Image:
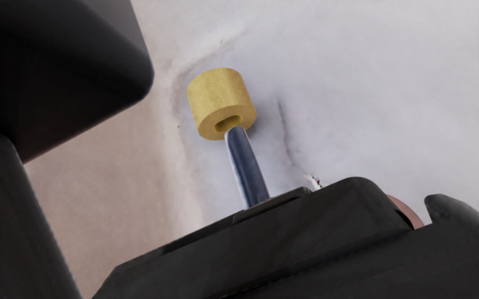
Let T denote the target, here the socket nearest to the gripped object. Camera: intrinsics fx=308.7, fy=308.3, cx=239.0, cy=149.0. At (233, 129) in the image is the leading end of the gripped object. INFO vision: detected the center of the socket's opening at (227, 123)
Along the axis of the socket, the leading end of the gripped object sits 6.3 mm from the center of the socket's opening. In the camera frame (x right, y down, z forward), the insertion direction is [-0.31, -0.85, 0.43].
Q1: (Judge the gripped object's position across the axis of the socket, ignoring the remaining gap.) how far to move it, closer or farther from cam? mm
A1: farther, 2.3 mm
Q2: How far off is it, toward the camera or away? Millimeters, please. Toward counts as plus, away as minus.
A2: +2.3 mm
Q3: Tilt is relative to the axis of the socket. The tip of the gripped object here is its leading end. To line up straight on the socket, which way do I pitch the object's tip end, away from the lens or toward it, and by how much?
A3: Toward the lens, 11°
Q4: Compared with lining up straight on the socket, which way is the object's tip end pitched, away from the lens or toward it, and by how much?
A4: Away from the lens, 11°
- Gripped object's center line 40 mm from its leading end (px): (252, 186)
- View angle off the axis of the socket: 59 degrees
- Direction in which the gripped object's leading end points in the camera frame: [-0.25, -0.76, 0.59]
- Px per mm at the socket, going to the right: 1.7
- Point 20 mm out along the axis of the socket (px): (238, 152)
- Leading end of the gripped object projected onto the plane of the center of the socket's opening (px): (230, 120)
